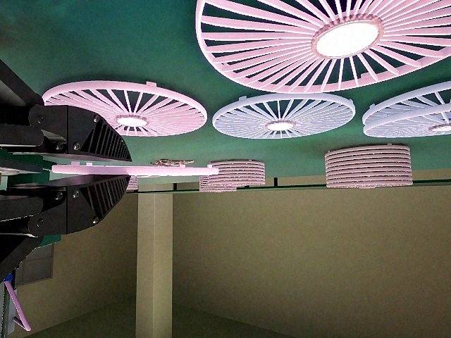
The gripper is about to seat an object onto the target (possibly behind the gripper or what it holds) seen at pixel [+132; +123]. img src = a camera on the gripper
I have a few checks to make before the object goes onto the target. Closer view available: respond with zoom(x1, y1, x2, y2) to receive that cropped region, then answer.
zoom(20, 20, 240, 240)
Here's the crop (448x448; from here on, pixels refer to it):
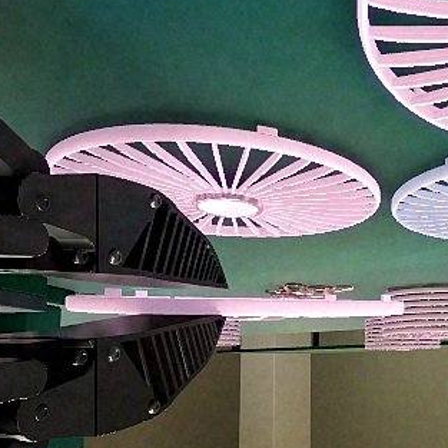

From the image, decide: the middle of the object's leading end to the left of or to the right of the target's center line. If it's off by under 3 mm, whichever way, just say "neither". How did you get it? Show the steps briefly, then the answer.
Leading end at (250, 292), target at (228, 209)
Gap along the axis ≈ 39.0 mm
Pushed straight on, it lands at (251, 209)
Its miss has a component of 23.8 px to the right
Scale that way ≈ 2.26 px/mm
Offset = 23.8 / 2.26 = 10.5 mm
Answer: Right

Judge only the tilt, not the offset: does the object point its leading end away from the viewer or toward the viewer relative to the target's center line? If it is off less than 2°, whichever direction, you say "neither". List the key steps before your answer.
If it were straight, the object would be seen about 83° from end-on
It's seen about 90° from end-on
Its rear end leans 90 - 83 = 7° away from the viewer, so its leading end points toward the viewer
Answer: Toward
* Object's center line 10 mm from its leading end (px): (249, 314)
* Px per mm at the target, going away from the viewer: 0.6
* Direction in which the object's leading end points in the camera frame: [0.02, -1.00, -0.01]
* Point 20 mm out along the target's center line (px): (227, 252)
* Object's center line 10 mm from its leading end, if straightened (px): (249, 314)
